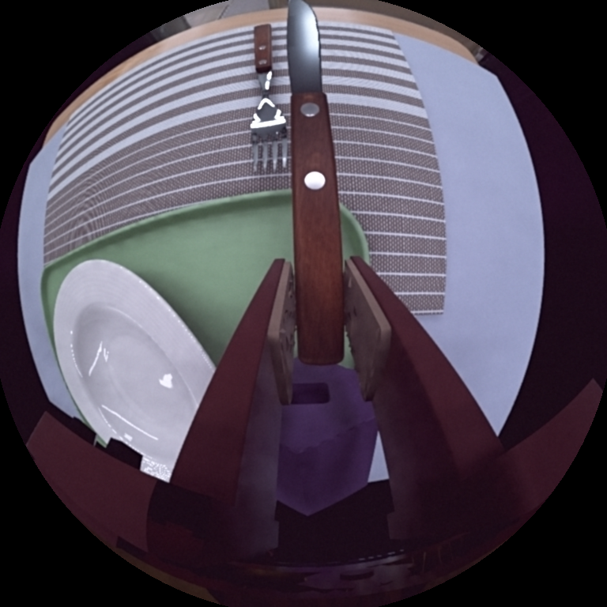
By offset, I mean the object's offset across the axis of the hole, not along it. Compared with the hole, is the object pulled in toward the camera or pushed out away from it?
Pulled in

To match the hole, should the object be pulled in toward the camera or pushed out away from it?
Pushed out

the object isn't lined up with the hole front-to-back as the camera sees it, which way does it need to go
back, away from the camera

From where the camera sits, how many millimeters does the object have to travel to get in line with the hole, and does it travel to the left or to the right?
7.7 mm, to the left

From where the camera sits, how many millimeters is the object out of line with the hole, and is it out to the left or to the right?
7.7 mm, to the right

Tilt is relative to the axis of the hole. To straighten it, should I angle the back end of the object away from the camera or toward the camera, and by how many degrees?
Away from the camera, 5 degrees
